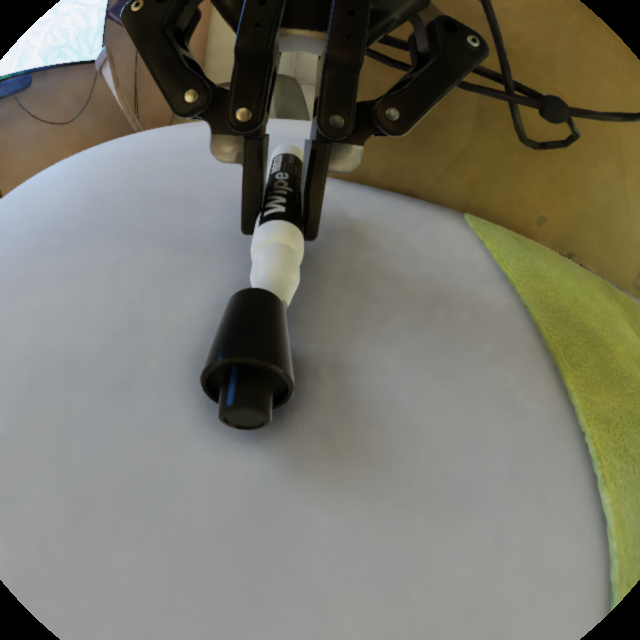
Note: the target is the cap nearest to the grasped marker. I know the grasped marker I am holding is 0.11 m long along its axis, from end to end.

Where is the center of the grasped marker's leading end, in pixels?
(272,306)
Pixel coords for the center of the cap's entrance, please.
(255,311)
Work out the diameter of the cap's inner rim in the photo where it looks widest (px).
57
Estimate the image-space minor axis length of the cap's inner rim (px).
43
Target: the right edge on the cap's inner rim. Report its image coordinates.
(284,314)
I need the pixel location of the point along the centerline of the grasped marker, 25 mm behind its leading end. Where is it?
(277,247)
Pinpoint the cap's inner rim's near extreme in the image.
(257,288)
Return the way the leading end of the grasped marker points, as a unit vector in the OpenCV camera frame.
[0.05, 0.79, -0.61]
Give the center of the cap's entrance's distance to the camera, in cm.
7.3 cm
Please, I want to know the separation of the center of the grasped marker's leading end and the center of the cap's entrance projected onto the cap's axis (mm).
3.8
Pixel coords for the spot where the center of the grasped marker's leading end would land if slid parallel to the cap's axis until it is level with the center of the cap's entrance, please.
(271,315)
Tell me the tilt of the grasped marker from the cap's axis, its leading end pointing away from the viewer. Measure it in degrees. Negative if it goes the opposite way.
10
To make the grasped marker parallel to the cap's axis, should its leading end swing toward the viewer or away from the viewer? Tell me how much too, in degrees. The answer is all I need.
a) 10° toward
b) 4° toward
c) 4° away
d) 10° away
a
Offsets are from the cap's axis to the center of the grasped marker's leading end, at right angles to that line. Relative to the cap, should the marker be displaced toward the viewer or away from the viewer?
Toward the viewer
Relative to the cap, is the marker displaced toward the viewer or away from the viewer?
Away from the viewer
